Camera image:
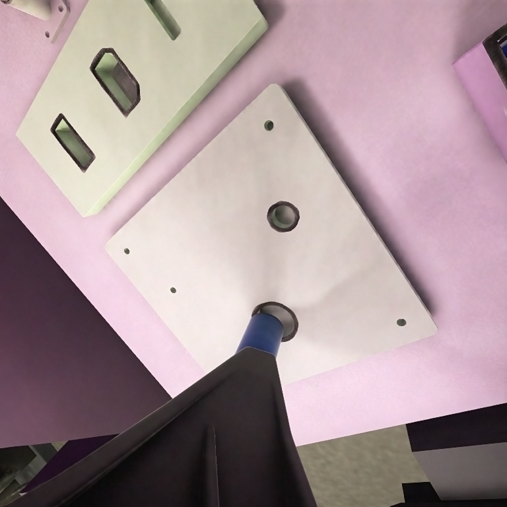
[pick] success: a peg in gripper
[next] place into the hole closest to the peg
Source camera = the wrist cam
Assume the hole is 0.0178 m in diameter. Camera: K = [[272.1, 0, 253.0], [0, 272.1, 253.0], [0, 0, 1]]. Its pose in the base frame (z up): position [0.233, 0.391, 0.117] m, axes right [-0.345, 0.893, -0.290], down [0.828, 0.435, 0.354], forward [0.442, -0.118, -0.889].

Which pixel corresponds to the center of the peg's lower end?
[266, 326]
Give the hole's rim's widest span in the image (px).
40 px
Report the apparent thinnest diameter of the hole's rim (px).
32 px
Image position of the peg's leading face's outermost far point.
[261, 338]
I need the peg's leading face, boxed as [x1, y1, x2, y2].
[249, 312, 283, 340]
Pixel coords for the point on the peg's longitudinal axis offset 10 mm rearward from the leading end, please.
[260, 342]
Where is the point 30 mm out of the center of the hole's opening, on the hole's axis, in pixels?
[256, 371]
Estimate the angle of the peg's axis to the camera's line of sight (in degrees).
43°
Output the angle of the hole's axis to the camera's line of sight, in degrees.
37°
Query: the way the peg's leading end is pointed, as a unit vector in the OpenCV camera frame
[0.28, -0.43, 0.86]
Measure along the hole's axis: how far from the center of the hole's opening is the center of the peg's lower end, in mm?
3 mm
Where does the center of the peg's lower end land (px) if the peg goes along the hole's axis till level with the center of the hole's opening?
[267, 323]
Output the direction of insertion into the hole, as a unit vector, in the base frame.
[0.00, 0.00, -1.00]
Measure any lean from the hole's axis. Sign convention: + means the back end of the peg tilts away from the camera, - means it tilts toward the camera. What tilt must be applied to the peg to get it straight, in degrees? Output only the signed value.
-5
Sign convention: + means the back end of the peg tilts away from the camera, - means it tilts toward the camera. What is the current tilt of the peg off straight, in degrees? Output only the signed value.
+5
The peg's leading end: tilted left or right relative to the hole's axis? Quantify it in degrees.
Left, 2°
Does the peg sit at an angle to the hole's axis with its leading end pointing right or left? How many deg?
Left, 2°
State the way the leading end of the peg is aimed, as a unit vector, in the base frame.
[-0.08, -0.04, -1.00]
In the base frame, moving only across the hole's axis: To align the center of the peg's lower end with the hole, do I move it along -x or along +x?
-x
